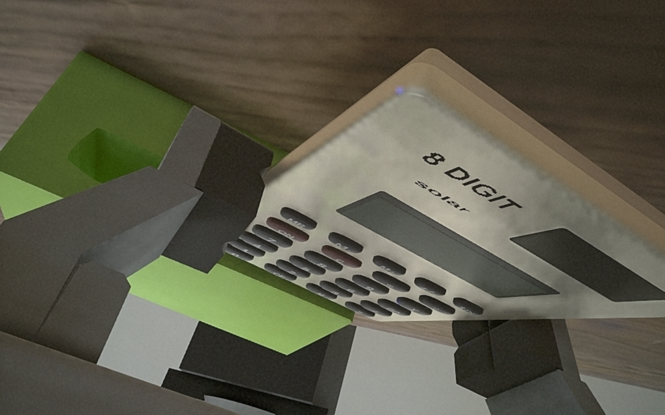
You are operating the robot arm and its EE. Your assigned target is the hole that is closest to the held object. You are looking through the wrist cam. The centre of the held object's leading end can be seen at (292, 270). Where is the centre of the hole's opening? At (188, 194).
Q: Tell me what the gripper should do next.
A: Tilt the held object's back end 5.7° to the left and 11.6° toward the top of the picture, pivoting on its leading end. Move the held object 27.1 mm to the left and 20.7 mm toward the top of the picture. Then push it straight in.
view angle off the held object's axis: 24.8°
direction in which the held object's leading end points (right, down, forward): [-0.48, 0.19, 0.85]
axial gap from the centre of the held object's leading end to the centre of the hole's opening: 9.1 mm
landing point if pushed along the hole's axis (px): (280, 280)
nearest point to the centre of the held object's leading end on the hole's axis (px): (194, 179)
